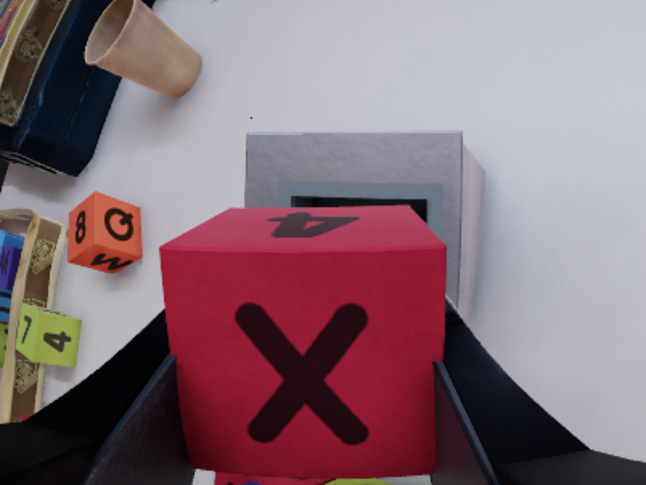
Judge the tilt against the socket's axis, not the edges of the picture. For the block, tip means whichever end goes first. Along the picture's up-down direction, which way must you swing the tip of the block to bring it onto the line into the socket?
Downward
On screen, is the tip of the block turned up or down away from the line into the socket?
up
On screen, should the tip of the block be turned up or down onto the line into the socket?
down
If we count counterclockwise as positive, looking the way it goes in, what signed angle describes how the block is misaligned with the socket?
2°
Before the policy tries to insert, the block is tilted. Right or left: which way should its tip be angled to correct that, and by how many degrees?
Right, 13 degrees
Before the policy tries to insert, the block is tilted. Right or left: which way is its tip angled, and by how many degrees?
Left, 13 degrees
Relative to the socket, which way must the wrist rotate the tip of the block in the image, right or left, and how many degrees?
Right, 13 degrees
